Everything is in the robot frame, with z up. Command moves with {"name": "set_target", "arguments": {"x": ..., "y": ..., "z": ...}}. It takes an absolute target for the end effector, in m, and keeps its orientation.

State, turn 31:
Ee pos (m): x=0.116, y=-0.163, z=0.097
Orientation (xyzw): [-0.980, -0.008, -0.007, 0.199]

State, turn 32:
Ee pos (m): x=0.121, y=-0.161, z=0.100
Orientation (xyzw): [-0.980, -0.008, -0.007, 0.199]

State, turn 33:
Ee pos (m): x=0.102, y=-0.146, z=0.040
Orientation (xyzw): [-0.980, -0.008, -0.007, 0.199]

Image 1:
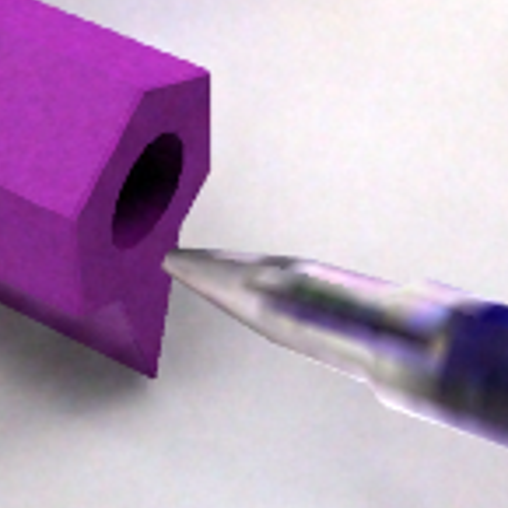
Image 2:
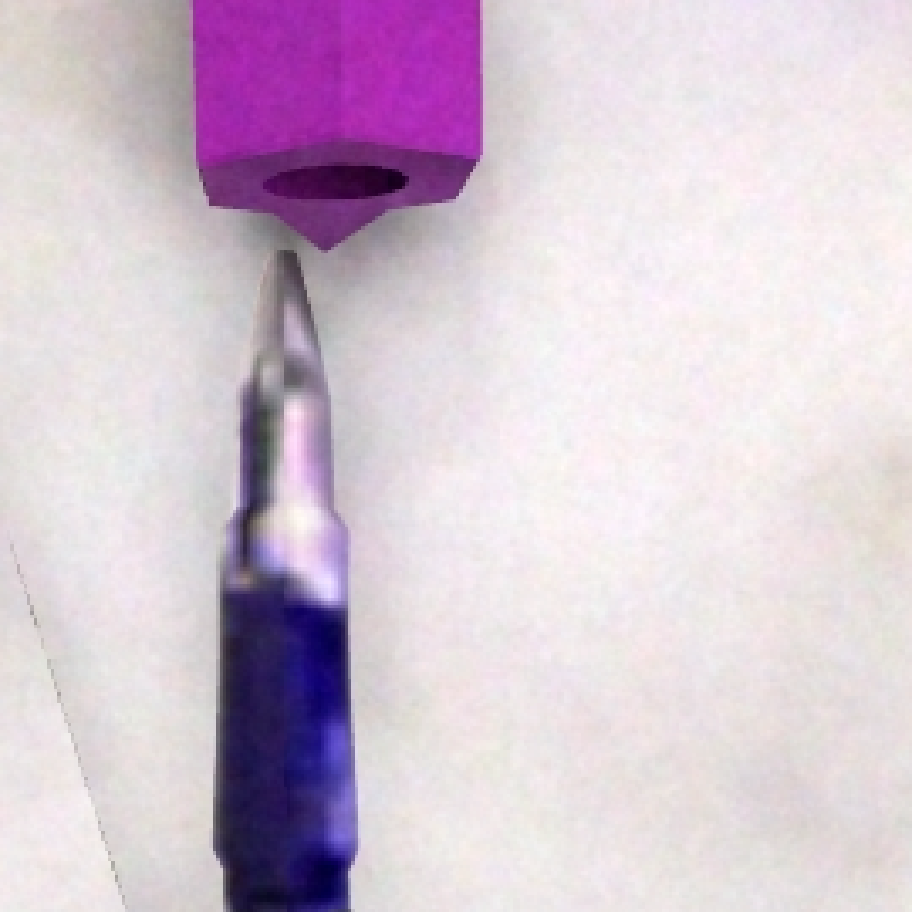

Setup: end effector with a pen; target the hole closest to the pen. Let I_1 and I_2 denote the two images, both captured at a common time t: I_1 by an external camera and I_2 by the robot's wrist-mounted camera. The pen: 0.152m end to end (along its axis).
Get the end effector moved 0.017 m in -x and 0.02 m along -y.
{"name": "set_target", "arguments": {"x": 0.085, "y": -0.166, "z": 0.040}}
